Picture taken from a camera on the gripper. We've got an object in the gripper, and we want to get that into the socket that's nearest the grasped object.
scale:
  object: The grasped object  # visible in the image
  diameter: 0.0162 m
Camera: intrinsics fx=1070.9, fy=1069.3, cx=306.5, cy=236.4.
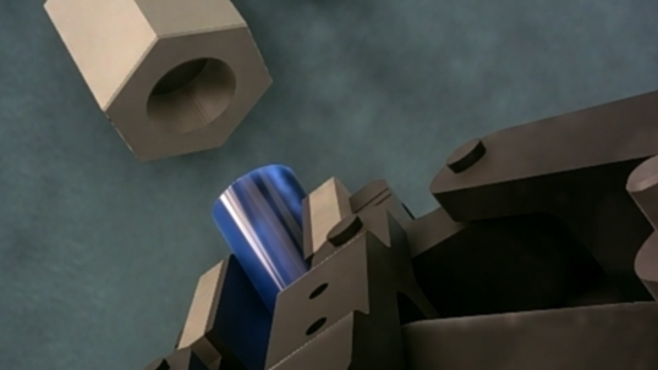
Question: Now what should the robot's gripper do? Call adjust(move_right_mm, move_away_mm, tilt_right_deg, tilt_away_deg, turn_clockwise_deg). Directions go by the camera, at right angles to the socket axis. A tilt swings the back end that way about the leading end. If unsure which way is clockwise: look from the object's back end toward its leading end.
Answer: adjust(0.2, 5.0, 1, -7, 0)
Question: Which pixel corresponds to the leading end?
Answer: (253, 195)
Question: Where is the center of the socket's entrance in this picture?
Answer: (192, 96)
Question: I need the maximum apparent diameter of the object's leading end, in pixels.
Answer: 93 px
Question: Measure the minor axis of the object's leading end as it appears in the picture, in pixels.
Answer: 44 px
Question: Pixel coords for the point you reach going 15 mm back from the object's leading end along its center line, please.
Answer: (294, 261)
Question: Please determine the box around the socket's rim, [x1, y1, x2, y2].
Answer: [146, 57, 235, 133]
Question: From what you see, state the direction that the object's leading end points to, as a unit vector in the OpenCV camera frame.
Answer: [-0.49, -0.76, 0.42]
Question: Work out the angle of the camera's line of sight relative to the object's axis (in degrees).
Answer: 61°
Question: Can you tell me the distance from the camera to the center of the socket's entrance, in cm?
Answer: 21.1 cm
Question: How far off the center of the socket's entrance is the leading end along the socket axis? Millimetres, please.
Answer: 31.4 mm
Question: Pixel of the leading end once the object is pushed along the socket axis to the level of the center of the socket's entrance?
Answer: (181, 82)
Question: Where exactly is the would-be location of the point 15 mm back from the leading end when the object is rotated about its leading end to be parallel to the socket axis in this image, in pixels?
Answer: (292, 257)
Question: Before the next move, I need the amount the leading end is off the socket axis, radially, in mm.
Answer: 5.0 mm
